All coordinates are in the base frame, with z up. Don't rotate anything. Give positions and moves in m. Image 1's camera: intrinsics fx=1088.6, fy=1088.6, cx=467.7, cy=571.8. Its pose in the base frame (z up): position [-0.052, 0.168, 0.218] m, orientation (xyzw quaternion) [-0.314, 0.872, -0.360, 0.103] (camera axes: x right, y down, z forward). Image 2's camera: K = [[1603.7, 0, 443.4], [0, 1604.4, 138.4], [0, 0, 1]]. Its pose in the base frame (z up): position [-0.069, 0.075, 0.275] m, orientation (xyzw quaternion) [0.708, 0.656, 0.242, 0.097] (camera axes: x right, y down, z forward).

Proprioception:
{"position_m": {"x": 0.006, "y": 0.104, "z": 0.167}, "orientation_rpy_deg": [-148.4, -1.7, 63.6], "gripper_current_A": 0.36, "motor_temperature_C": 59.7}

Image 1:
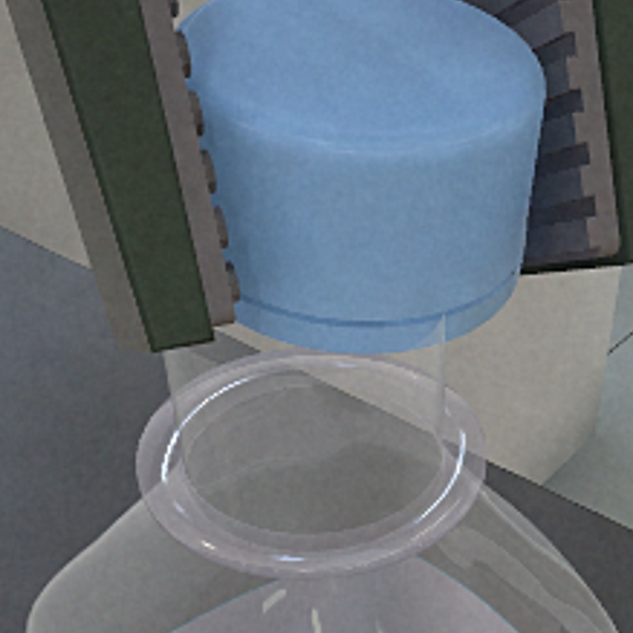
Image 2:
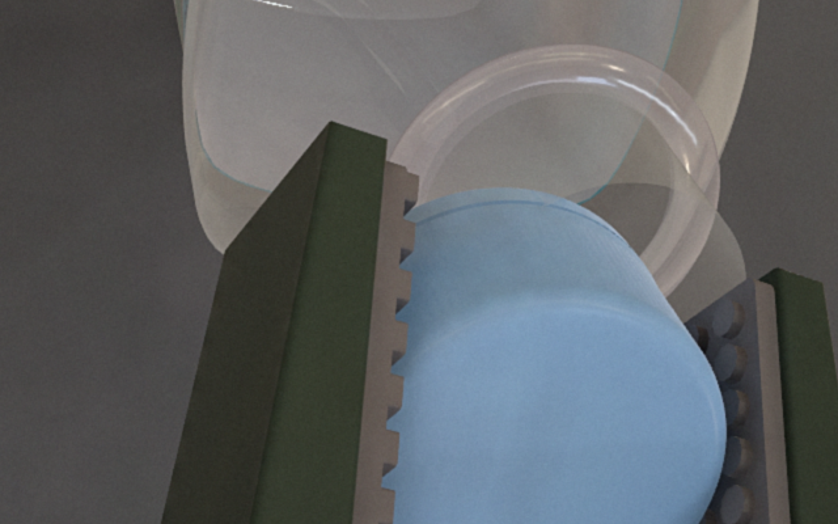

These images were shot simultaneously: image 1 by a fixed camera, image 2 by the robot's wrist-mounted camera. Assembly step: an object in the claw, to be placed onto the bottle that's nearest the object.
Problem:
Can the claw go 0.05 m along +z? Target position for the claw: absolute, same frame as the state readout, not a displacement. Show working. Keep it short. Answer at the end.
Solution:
Now at {"x": 0.006, "y": 0.104, "z": 0.167}
Move by {"x": 0.000, "y": 0.000, "z": 0.050}
x: 0.006 + 0.000 = 0.006
y: 0.104 + 0.000 = 0.104
z: 0.167 + 0.050 = 0.217
Final answer: {"x": 0.006, "y": 0.104, "z": 0.217}
